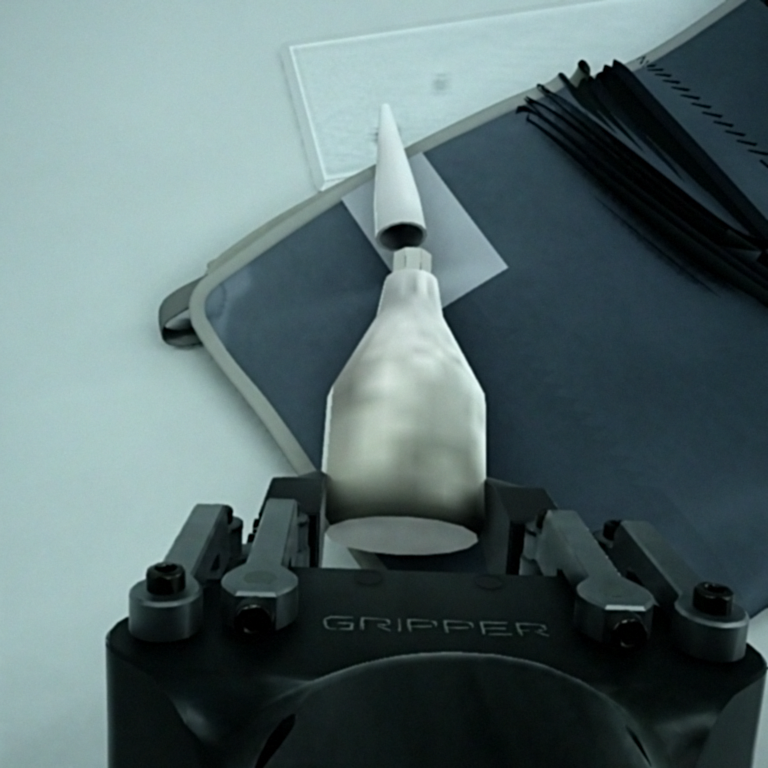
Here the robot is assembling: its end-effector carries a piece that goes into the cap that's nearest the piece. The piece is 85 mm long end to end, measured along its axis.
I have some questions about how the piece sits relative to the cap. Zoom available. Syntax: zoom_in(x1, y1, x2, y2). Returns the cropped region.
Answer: zoom_in(330, 180, 510, 360)
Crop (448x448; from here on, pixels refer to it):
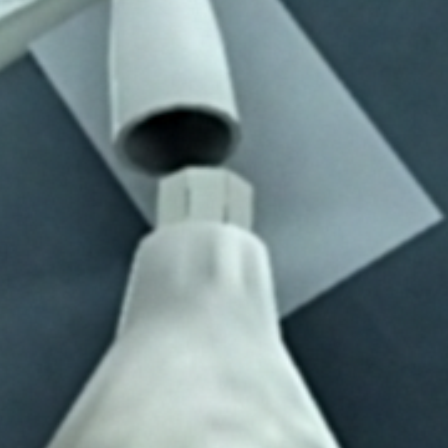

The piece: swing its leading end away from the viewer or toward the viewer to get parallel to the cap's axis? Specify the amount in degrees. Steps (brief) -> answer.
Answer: If it were straight, the piece would be seen about 58° from end-on
It's seen about 57° from end-on
Its rear end leans 58 - 57 = 1° toward the viewer, so its leading end points away from the viewer
Answer: Toward, 1 degree

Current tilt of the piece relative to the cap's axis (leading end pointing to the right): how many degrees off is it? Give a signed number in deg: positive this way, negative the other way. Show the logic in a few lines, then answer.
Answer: Leading end at (204, 193)
30 mm back along its center line: (196, 415)
If it were straight, that would be at (234, 415)
The difference has a component of 37.6 px to the left
At about 8.74 px/mm, that's 37.6 / 8.74 = 4.3 mm
Its rear end leans asin(4.3 / 30) = 8° that way, so its leading end points to the right
Answer: 8
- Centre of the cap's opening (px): (177, 141)
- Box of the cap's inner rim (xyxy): [123, 109, 232, 172]
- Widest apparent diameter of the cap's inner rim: 110 px
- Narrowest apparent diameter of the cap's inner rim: 62 px
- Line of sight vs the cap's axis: 56 degrees
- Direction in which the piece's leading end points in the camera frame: [0.05, -0.91, 0.41]
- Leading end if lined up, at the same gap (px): (184, 193)
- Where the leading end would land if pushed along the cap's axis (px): (198, 142)
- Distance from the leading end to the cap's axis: 2.6 mm
